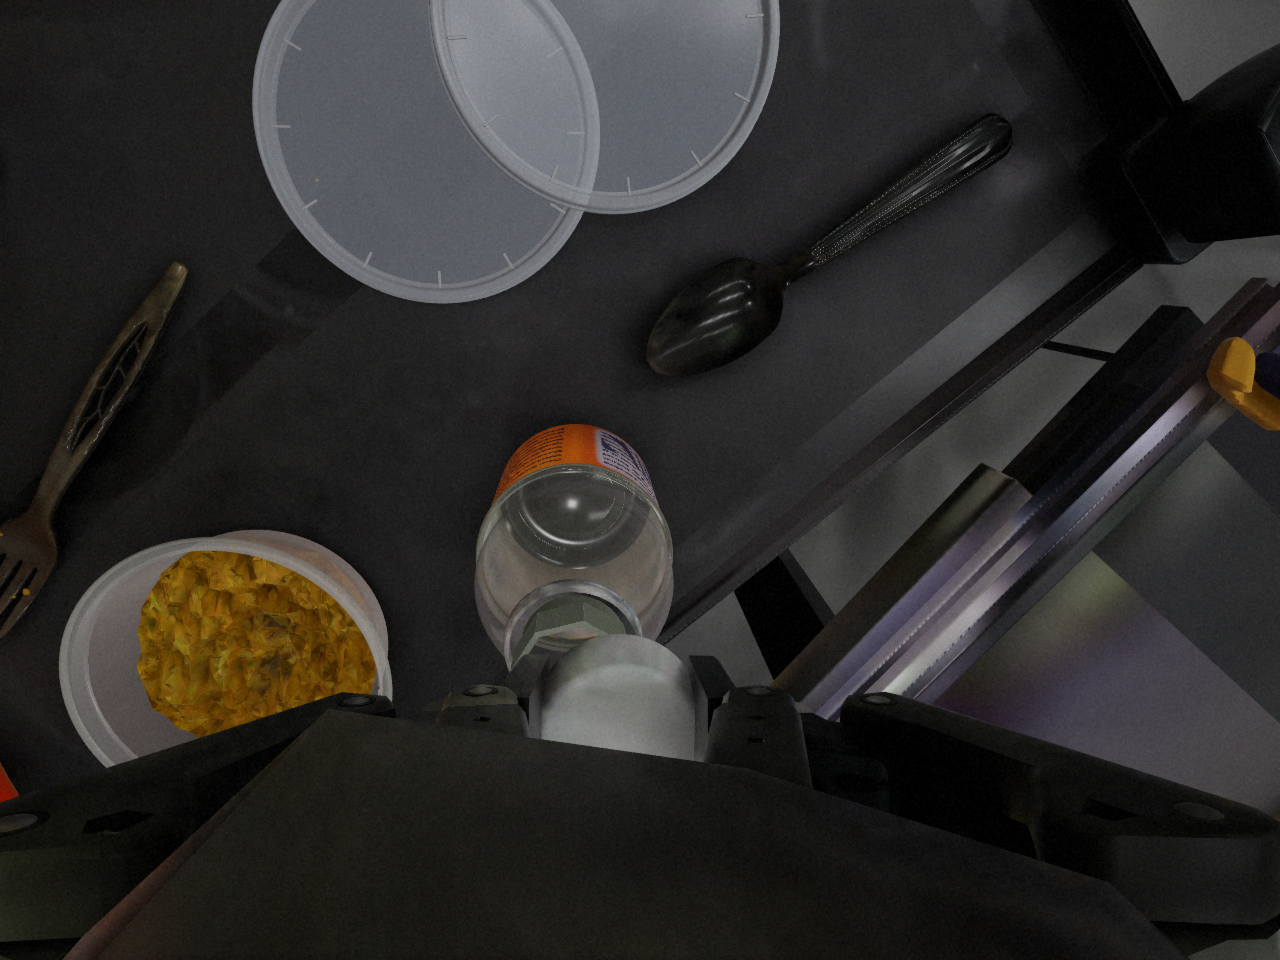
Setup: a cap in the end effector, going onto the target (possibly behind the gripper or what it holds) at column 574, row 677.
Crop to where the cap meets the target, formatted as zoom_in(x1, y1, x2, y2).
zoom_in(430, 510, 790, 870)
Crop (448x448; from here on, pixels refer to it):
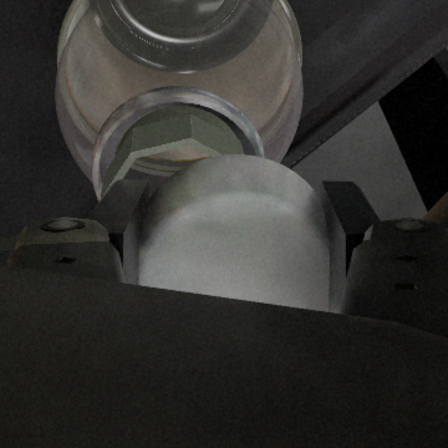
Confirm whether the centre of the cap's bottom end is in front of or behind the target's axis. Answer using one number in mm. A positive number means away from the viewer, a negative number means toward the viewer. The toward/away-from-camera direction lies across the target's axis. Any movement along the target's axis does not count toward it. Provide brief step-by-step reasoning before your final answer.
Leading end at (234, 241), target at (179, 208)
Gap along the axis ≈ 8.6 mm
Pushed straight on, it lands at (232, 215)
Its miss has a component of 8.9 px away from the viewer
Scale that way ≈ 4.75 px/mm
Offset = 8.9 / 4.75 = 1.9 mm
So: 1.9
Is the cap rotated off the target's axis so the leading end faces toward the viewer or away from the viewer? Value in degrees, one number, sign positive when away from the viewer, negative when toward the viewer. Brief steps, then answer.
If it were straight, the cap would be seen about 33° from end-on
It's seen about 33° from end-on
Its back end leans 33 - 33 = 0°
So: 0
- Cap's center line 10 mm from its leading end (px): (235, 274)
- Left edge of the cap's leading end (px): (136, 244)
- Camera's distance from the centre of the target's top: 18.1 cm
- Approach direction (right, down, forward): [-0.07, -0.28, 0.96]
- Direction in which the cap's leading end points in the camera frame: [-0.05, -0.28, 0.96]
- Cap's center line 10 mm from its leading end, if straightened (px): (237, 274)
